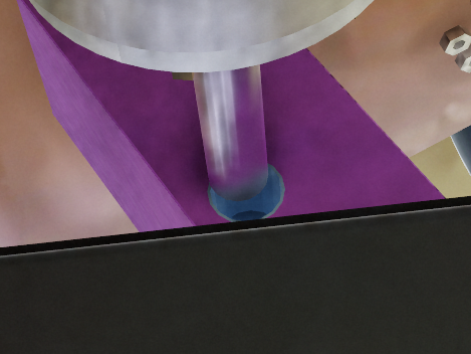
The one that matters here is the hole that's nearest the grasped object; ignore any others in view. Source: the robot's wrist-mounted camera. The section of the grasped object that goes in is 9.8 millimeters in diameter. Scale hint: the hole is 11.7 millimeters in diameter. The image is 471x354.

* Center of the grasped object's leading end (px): [238, 175]
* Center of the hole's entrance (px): [246, 190]
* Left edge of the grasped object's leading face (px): [208, 178]
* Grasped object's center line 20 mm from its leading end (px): [230, 106]
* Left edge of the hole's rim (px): [210, 194]
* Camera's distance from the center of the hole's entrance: 20.7 cm
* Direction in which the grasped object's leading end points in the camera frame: [0.12, 0.53, 0.84]
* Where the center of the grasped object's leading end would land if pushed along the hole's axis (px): [238, 177]

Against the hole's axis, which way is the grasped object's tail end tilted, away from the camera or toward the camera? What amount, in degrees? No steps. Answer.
0°

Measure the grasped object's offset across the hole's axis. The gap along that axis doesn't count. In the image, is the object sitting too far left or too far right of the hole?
Left

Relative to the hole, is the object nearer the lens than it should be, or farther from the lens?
Farther
